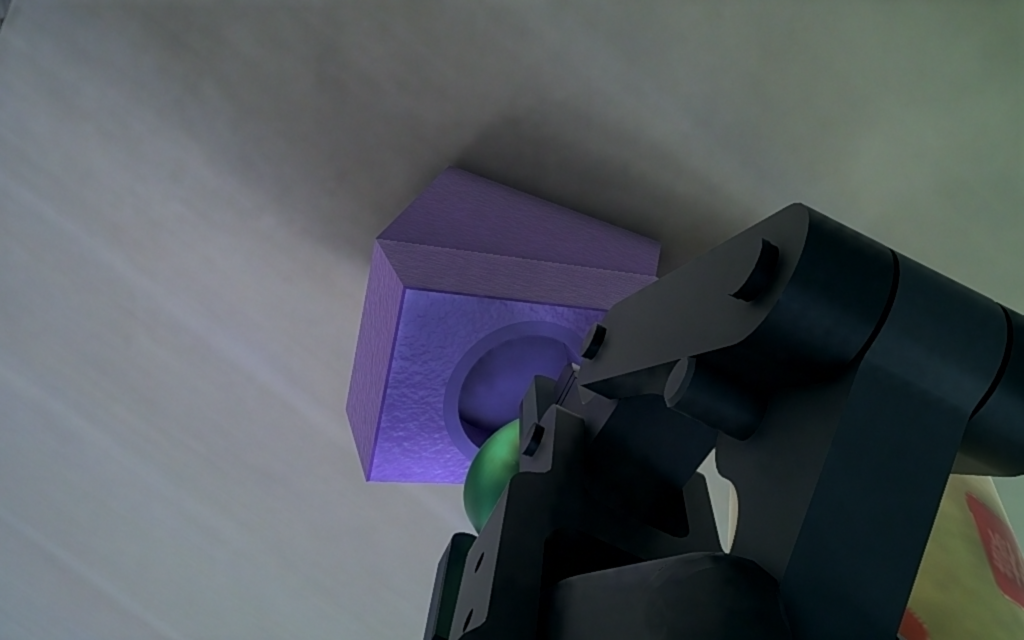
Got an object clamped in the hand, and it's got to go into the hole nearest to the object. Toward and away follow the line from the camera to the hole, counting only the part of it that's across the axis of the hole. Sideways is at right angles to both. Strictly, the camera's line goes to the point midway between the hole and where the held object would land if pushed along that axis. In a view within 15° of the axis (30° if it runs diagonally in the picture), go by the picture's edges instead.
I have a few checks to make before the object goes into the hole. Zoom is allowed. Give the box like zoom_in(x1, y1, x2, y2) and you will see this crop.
zoom_in(330, 210, 700, 580)
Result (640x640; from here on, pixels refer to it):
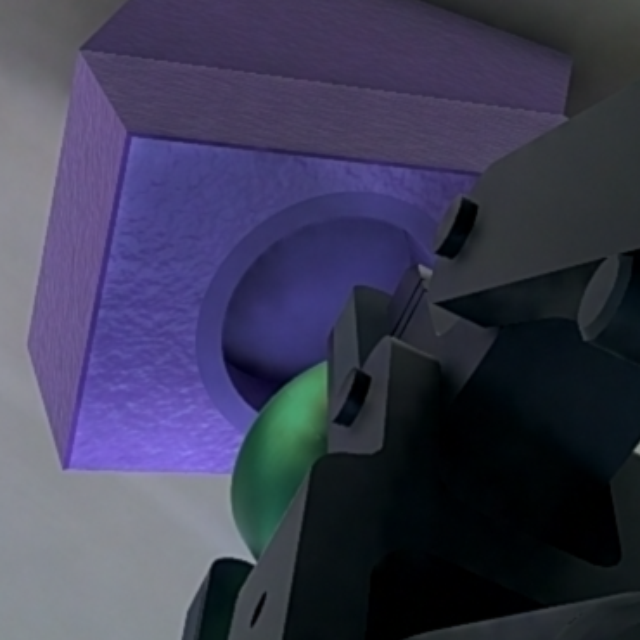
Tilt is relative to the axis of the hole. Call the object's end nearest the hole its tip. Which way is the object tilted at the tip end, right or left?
Left
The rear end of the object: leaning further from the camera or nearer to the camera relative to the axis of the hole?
further
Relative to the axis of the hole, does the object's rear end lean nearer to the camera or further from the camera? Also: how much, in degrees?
further, 4°
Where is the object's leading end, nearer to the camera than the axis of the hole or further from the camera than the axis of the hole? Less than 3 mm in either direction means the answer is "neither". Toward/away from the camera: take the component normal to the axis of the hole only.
nearer
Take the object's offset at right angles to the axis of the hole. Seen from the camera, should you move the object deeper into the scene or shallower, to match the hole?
Deeper
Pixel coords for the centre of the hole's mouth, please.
[336, 325]
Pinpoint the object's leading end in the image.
[350, 461]
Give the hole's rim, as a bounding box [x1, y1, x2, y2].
[222, 216, 445, 430]
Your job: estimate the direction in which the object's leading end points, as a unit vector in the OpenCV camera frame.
[-0.39, -0.37, 0.84]
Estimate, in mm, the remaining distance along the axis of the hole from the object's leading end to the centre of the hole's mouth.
36 mm
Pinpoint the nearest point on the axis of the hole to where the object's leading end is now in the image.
[429, 454]
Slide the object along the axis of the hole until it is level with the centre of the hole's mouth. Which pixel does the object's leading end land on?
[268, 329]
